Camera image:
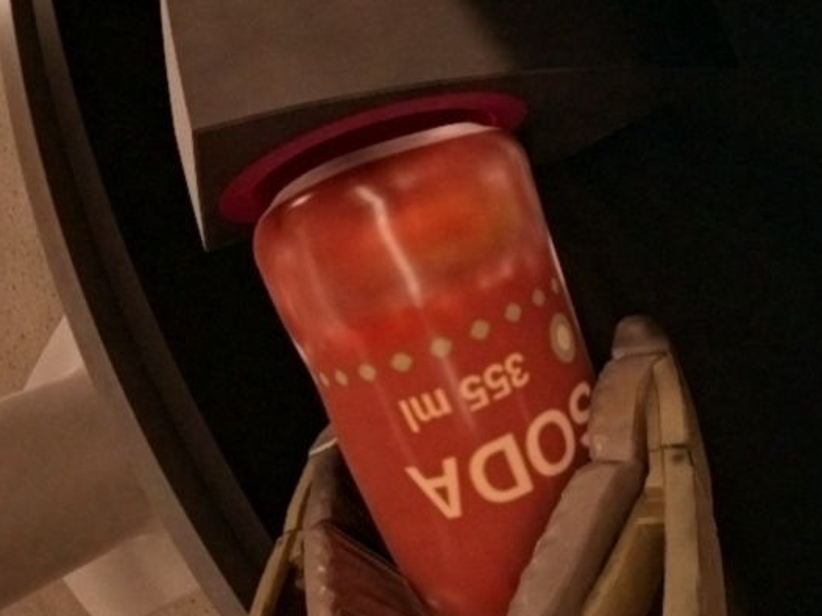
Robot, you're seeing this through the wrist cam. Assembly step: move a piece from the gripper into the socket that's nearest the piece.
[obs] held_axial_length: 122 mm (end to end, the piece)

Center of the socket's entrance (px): (374, 164)
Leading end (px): (375, 164)
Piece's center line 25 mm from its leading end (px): (413, 264)
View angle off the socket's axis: 75.0 degrees
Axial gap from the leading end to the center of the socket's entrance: 4.4 mm
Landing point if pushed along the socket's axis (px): (369, 147)

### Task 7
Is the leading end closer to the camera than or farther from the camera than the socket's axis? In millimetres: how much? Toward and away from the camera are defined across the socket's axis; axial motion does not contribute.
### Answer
16.0 mm closer

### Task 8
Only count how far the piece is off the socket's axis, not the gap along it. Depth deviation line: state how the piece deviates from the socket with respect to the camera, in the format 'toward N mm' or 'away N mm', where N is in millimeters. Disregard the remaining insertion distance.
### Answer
toward 16.0 mm

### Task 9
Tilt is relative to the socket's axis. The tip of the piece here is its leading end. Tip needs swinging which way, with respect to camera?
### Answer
Away from the camera.

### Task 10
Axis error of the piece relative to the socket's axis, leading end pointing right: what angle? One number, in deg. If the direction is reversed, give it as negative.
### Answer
-2.9
